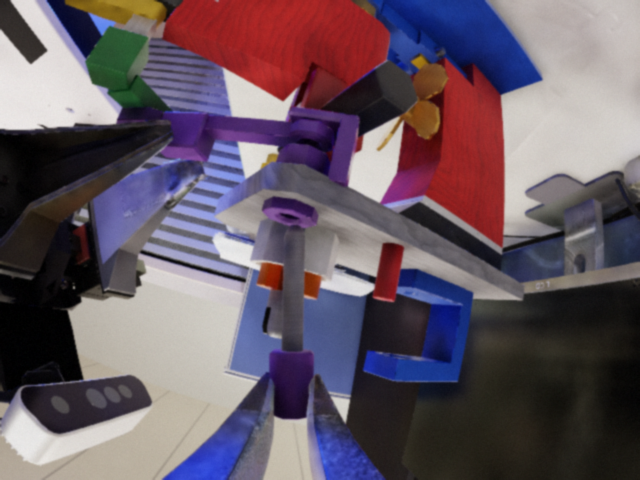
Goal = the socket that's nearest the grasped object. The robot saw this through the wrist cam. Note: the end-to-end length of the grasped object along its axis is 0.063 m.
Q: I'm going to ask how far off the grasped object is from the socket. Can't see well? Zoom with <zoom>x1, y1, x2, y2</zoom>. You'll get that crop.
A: <zoom>240, 170, 390, 320</zoom>
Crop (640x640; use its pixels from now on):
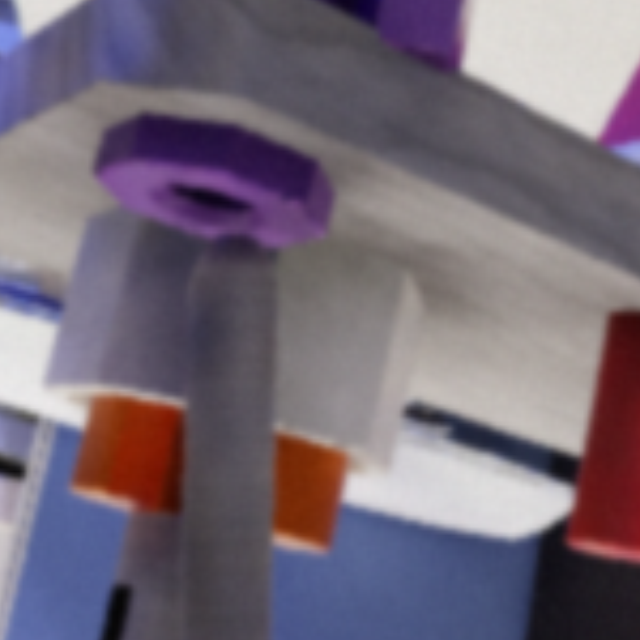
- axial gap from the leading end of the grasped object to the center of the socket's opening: 2.2 mm
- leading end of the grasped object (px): x=235, y=238
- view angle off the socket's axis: 74 deg
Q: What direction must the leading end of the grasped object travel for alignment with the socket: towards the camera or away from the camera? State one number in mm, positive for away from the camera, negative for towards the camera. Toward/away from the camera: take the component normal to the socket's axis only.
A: 0.9
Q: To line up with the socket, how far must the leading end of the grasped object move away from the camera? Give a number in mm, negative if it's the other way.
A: 0.9
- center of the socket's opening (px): x=208, y=207
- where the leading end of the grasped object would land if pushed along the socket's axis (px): x=242, y=212
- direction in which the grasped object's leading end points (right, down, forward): [0.01, -0.98, 0.21]
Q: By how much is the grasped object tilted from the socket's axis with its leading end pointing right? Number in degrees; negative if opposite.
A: -12
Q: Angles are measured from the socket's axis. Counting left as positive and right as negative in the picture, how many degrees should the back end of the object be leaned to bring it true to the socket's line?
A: 12°
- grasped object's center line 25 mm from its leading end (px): x=226, y=557
